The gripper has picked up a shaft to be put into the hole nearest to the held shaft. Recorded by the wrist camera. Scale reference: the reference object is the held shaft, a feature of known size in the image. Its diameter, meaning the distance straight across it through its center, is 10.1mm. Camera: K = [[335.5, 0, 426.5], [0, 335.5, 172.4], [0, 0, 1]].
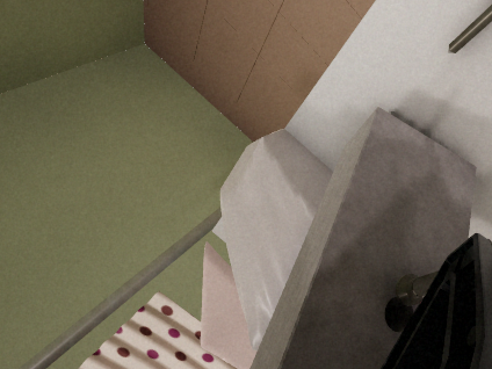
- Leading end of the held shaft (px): [408, 290]
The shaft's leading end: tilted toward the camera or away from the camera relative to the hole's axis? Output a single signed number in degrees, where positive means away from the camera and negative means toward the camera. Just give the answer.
10
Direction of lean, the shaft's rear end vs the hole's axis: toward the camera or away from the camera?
Toward
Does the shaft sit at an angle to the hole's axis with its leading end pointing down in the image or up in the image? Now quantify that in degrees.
Up, 1 degree
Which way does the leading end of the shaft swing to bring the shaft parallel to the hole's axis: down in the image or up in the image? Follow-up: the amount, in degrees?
Down, 1 degree
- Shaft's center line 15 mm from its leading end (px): [426, 285]
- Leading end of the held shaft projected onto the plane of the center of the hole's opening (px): [400, 292]
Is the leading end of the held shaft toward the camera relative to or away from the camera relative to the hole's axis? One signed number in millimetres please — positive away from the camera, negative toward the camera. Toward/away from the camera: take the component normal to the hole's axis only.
2.0
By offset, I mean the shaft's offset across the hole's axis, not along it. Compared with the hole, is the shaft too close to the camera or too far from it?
Too far
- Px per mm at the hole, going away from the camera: 2.5
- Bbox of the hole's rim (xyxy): [384, 296, 413, 332]
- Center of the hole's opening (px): [399, 313]
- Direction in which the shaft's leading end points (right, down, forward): [-0.42, 0.39, 0.82]
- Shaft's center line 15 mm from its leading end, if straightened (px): [433, 282]
